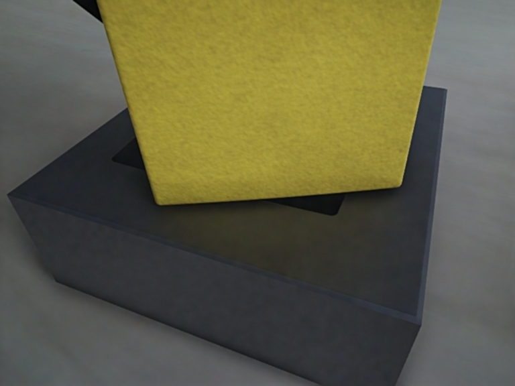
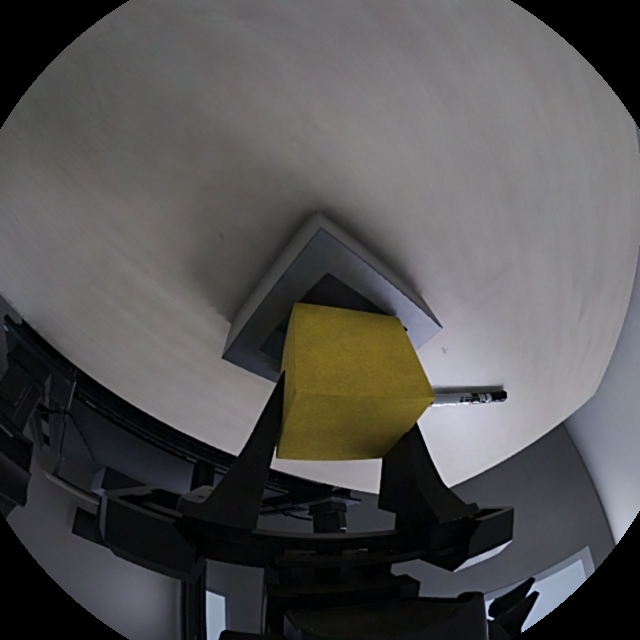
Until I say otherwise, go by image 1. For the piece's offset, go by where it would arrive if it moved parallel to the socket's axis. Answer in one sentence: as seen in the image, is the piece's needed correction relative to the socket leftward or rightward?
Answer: Its needed correction is leftward.
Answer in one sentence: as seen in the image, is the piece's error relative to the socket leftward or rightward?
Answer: Its error is rightward.
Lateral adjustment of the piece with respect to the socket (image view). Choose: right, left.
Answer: Left
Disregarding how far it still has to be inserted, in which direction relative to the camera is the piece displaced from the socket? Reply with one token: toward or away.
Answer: toward
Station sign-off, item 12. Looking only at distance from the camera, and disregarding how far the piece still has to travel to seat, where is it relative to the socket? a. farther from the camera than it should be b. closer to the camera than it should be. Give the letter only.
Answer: b
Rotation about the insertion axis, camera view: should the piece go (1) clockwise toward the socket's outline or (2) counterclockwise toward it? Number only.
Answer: 1
